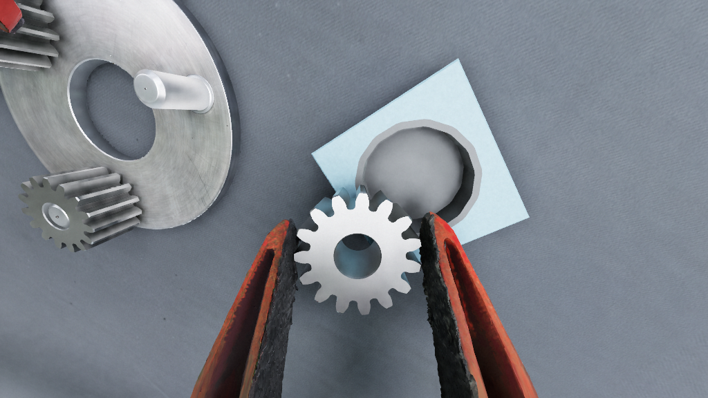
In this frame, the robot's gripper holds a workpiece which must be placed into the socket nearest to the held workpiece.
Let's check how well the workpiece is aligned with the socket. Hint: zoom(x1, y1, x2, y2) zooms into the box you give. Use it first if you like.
zoom(220, 10, 530, 320)
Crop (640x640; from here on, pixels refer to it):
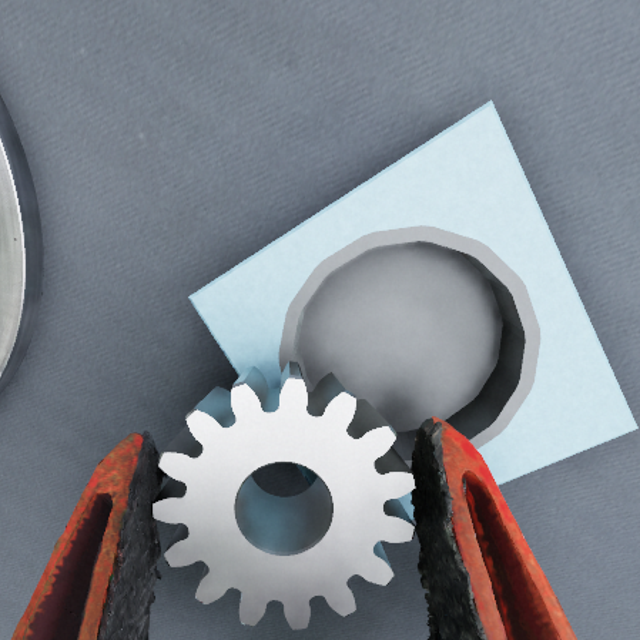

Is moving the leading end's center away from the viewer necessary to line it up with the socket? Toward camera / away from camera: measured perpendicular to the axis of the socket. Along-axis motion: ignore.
No

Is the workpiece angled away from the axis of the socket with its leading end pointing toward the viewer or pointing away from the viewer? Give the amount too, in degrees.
11.2° away

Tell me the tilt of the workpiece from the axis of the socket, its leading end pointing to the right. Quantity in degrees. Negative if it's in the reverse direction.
-7.1

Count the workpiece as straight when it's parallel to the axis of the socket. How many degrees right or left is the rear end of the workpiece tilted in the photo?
7.1° right.

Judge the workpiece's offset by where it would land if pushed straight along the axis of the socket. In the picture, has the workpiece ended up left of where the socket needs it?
Yes

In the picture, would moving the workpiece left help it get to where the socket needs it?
No

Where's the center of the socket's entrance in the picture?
(403, 359)

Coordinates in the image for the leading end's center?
(284, 462)

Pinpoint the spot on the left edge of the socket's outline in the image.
(291, 354)

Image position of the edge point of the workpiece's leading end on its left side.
(183, 458)

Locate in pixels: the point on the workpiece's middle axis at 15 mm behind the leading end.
(284, 487)

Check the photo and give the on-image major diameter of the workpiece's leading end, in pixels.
201

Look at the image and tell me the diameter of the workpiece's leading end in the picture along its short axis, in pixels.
194

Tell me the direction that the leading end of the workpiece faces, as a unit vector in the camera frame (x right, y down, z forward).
[0.02, -0.15, 0.99]

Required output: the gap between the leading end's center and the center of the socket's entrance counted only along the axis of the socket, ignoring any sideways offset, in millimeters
6.3

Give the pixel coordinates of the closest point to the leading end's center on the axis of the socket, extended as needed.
(407, 368)
